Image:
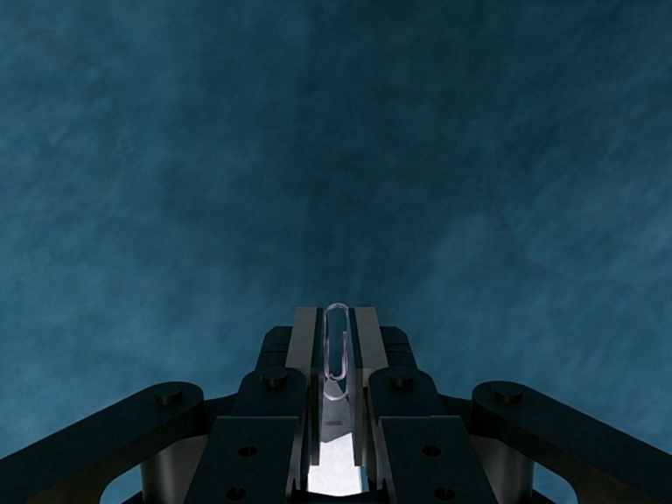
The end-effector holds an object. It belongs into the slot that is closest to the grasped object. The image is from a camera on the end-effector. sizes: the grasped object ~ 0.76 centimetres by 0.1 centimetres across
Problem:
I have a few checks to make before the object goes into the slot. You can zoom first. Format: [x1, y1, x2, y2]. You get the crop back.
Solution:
[240, 260, 430, 450]
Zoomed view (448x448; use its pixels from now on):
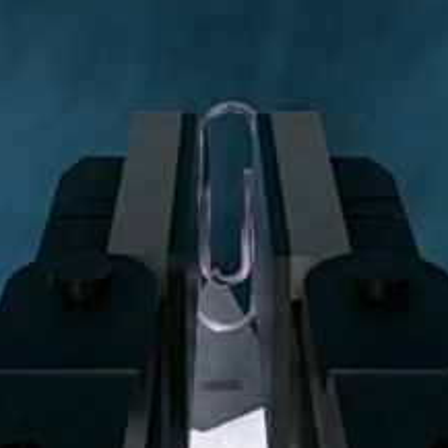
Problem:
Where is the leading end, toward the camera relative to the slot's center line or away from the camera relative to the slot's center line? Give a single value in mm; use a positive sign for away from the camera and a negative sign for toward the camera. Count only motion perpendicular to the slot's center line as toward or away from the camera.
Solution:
5
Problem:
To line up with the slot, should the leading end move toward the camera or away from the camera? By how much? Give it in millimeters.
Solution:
toward, 5 mm
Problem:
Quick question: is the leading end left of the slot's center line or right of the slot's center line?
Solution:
right
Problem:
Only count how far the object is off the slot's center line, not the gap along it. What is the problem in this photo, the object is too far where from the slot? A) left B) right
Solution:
B
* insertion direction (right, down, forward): [0.09, 0.93, 0.36]
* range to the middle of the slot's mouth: 17.0 cm
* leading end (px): (226, 331)
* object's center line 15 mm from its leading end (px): (226, 216)
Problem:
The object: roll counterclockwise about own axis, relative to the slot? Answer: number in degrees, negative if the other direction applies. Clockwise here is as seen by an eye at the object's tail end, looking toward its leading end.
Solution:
3
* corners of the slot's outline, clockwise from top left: (169, 382), (246, 378), (245, 389), (168, 393)
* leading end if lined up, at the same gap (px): (204, 359)
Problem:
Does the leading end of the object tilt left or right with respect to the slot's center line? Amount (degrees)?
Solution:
left, 5°
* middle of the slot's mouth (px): (207, 386)
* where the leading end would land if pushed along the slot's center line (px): (229, 358)
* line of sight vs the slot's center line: 54°
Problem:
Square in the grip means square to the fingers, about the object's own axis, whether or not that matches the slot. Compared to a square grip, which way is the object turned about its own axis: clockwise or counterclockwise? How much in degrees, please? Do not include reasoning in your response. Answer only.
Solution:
counterclockwise, 1°
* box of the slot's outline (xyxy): [168, 378, 246, 393]
